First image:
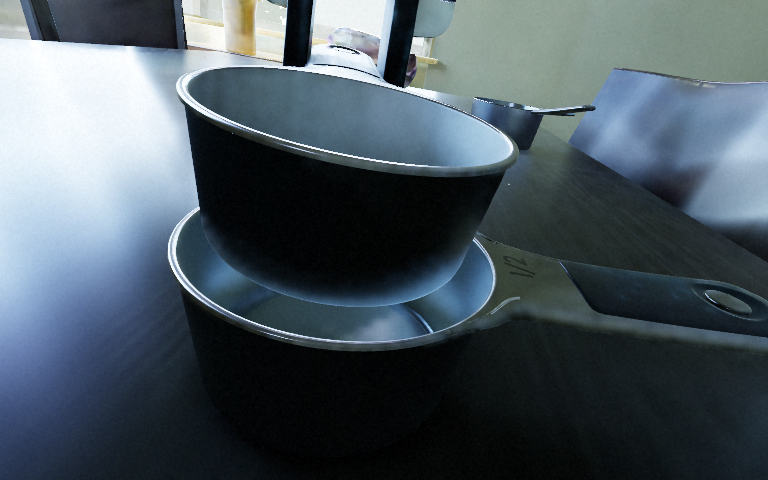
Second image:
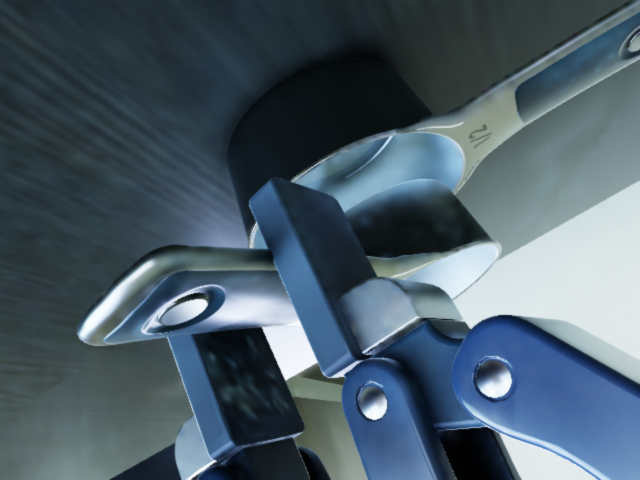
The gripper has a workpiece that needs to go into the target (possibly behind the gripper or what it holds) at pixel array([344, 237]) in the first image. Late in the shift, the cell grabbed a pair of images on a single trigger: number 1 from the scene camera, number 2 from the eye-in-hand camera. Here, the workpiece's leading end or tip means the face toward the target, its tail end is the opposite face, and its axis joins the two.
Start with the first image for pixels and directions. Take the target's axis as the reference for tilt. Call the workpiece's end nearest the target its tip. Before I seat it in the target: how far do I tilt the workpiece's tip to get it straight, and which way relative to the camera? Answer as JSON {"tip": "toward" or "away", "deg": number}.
{"tip": "toward", "deg": 5}
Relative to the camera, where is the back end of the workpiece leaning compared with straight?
Toward the camera
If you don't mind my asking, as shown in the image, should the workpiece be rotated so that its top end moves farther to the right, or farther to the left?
Its top end should move 2° farther to the left.
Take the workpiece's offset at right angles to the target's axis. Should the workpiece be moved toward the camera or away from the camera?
away from the camera
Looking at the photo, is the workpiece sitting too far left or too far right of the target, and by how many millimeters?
Too far left, 1.4 mm
